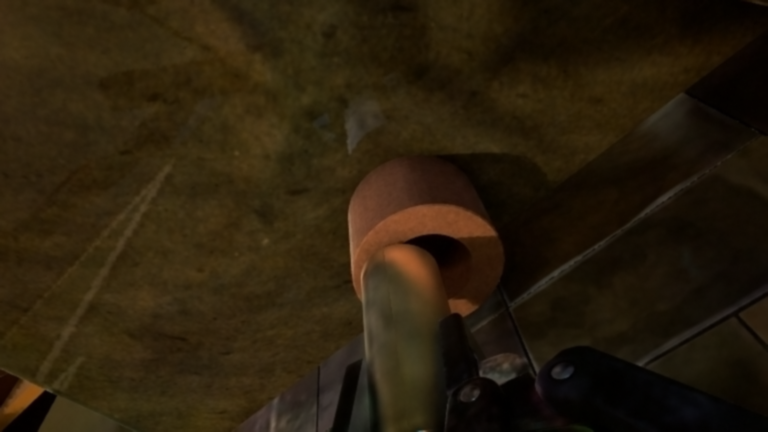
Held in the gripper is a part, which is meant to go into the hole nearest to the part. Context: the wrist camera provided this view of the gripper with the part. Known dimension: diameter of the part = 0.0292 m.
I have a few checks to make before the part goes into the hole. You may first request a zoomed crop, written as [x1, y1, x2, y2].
[240, 102, 570, 432]
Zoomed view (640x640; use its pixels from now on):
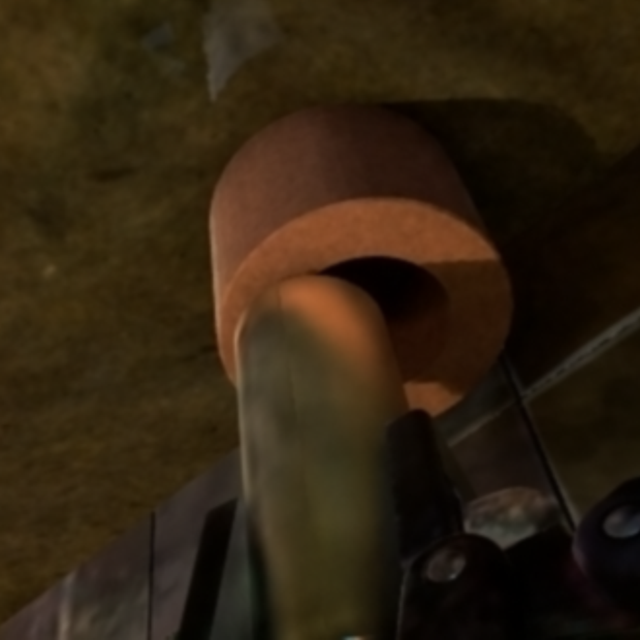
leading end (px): (310, 336)
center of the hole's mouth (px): (367, 328)
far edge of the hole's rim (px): (381, 393)
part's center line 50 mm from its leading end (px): (344, 539)
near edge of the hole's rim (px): (351, 257)
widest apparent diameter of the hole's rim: 175 px
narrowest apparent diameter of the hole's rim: 135 px
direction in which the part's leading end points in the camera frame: [-0.07, -0.50, 0.86]
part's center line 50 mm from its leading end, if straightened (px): (350, 544)
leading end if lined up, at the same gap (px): (368, 333)
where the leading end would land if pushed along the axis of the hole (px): (309, 331)
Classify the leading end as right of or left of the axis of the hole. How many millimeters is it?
left, 11.0 mm
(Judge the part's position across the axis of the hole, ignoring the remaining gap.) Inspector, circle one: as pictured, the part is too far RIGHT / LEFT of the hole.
Left
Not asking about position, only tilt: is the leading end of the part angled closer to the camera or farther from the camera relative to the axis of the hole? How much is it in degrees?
farther, 2 deg
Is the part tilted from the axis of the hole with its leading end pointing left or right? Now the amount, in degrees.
right, 1 deg
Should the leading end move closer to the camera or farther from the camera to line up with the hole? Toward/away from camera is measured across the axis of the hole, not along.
farther
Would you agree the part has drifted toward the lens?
Yes
